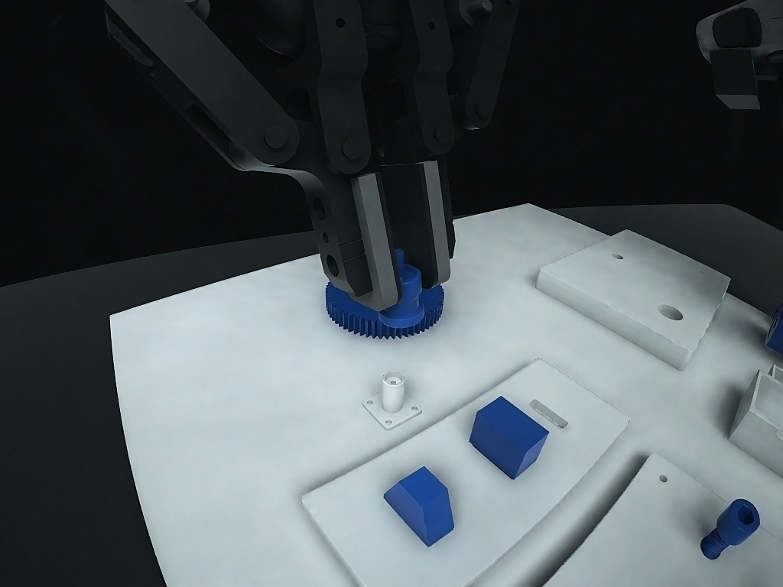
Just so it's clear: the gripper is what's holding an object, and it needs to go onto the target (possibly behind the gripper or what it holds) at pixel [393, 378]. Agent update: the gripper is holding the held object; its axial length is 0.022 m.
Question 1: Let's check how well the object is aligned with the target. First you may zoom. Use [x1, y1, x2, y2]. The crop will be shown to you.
[320, 230, 520, 430]
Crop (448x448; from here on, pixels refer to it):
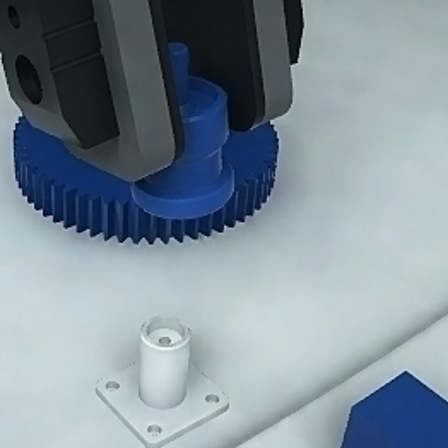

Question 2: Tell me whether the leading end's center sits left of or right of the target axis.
Right

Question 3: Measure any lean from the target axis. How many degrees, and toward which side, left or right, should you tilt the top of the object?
6 degrees, right

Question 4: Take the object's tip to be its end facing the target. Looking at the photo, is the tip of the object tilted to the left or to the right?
To the right.

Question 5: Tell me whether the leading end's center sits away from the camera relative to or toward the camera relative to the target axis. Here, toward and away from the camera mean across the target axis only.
Toward

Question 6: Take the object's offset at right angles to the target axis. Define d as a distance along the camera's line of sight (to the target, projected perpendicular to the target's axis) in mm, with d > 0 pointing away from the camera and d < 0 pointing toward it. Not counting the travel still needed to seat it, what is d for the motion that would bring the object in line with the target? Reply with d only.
2

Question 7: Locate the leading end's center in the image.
(182, 191)

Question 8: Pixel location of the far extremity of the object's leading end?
(184, 164)

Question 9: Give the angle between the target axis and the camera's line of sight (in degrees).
47°

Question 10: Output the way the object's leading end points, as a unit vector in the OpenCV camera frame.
[0.06, 0.86, 0.51]

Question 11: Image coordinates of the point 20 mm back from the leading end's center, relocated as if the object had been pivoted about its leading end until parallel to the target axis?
(190, 64)

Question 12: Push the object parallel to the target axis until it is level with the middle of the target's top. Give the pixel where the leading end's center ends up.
(173, 340)

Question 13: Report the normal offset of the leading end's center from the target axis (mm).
3 mm
